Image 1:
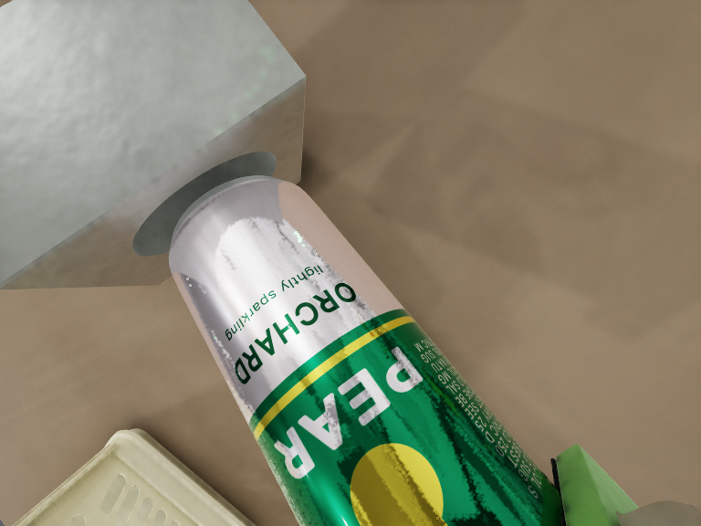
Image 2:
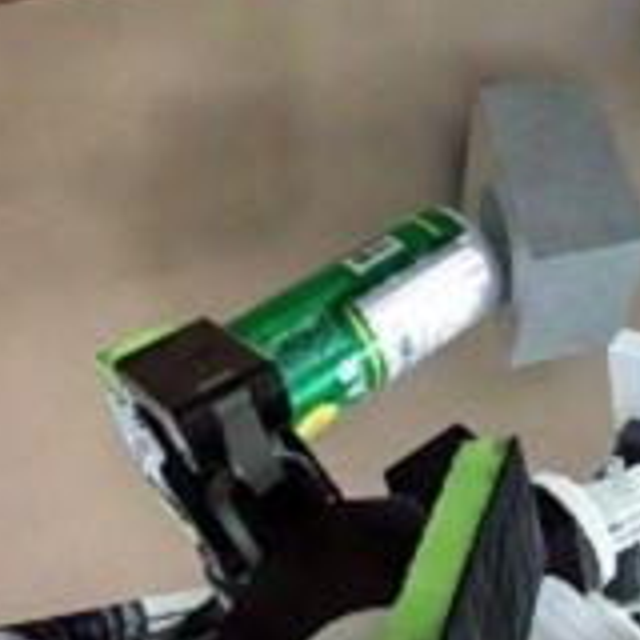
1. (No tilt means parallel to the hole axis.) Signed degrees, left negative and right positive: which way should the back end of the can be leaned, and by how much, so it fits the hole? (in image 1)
+4.1°

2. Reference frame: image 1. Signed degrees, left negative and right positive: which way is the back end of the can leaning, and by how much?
-4.1°

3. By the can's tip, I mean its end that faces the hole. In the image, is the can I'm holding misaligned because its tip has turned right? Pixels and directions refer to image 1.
Yes

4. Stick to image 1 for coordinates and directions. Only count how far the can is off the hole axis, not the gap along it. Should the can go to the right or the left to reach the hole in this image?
The left

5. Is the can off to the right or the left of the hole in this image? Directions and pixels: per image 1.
The right

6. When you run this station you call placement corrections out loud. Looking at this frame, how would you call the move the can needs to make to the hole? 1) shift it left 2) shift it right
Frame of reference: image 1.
1

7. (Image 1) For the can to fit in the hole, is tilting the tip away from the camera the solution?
No
